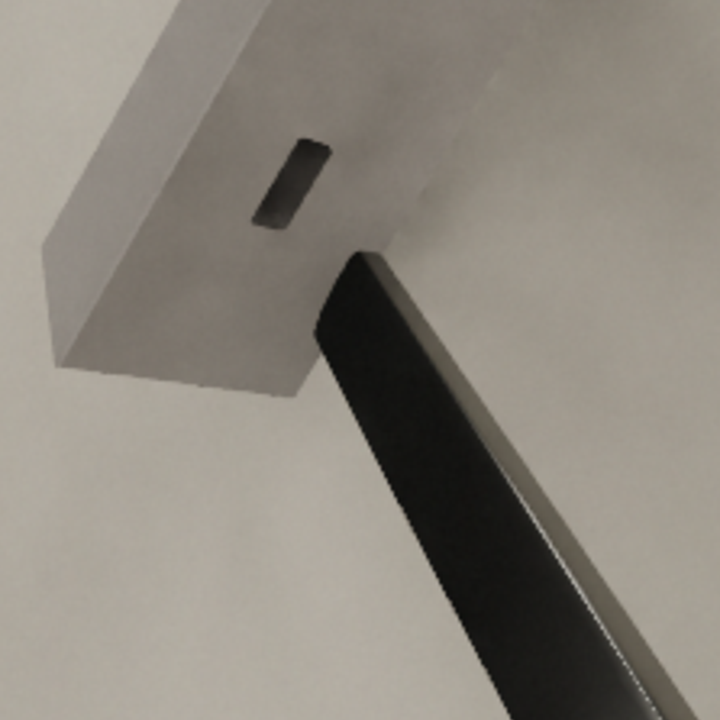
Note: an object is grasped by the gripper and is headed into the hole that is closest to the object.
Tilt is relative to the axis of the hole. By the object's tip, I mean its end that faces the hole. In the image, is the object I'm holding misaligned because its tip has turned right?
No
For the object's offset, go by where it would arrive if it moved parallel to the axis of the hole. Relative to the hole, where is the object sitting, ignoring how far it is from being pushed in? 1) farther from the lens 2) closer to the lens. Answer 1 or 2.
2
